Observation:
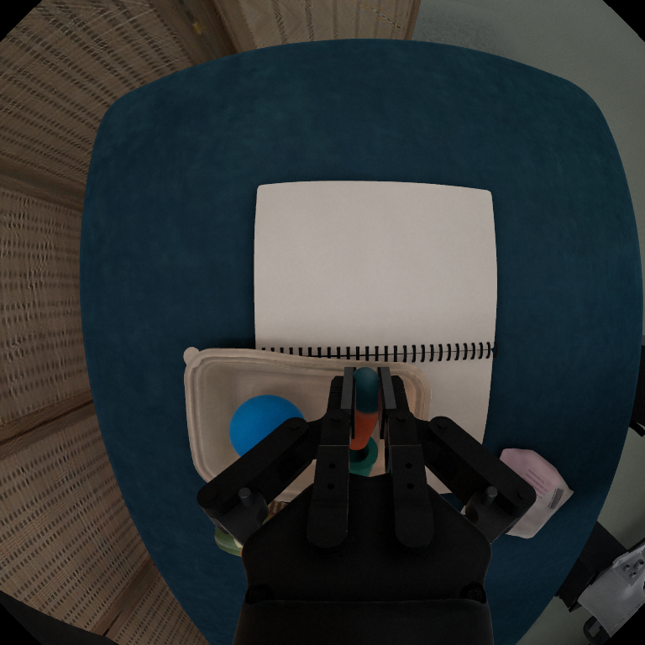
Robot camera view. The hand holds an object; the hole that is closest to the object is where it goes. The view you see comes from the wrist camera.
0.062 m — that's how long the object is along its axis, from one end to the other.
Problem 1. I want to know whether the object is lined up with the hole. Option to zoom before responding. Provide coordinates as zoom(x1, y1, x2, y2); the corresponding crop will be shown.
zoom(290, 350, 430, 490)
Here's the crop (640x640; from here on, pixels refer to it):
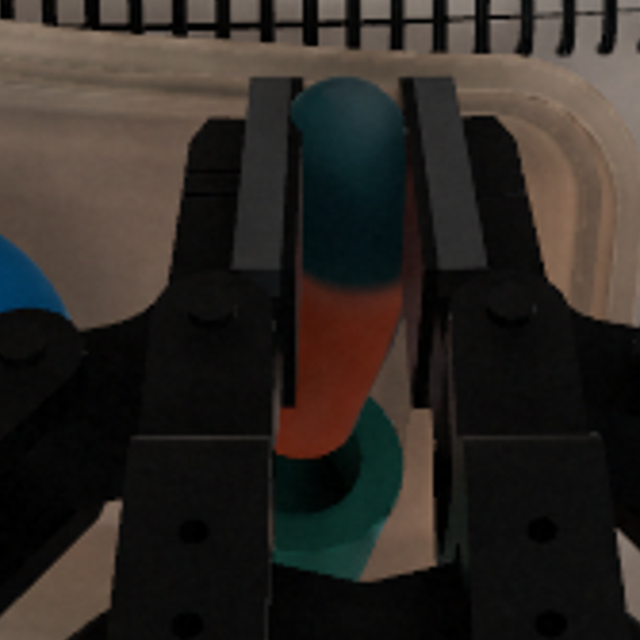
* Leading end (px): (293,406)
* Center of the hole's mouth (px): (294,454)
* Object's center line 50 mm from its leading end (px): (364,167)
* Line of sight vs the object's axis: 37°
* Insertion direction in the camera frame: [-0.07, 0.81, 0.58]
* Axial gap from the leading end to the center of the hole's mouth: 10.4 mm
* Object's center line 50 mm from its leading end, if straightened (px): (355,185)
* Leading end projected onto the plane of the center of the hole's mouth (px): (283,441)
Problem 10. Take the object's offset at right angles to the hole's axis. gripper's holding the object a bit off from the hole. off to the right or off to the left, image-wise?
to the left
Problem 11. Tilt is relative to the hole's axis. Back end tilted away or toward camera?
away
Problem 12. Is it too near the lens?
No
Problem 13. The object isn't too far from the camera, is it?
Yes, it is.
